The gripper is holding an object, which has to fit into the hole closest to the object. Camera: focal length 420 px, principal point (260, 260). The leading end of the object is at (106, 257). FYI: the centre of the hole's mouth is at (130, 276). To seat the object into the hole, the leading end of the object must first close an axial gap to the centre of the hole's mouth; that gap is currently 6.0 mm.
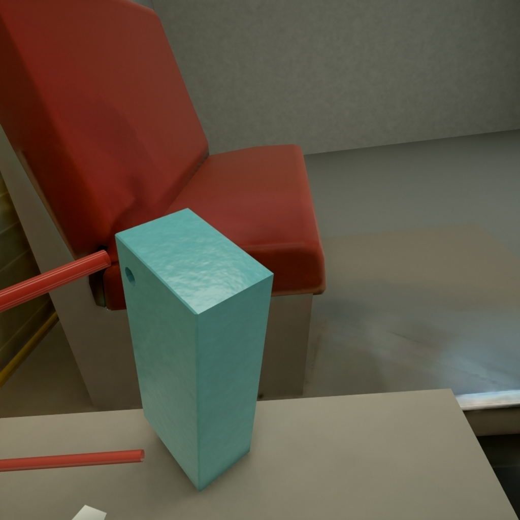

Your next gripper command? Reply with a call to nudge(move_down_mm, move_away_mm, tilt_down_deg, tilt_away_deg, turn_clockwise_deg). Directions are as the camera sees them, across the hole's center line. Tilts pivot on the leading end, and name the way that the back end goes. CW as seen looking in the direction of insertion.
nudge(8.3, 5.2, -1, 1, 0)
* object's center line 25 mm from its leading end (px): (22, 292)
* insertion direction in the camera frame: [0.74, -0.37, 0.56]
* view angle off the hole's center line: 72°
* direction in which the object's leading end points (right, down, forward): [0.72, -0.39, 0.57]
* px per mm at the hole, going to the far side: 1.0
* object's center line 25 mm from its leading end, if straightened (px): (21, 290)
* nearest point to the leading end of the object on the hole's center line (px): (113, 283)
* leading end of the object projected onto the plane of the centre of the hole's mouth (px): (124, 250)
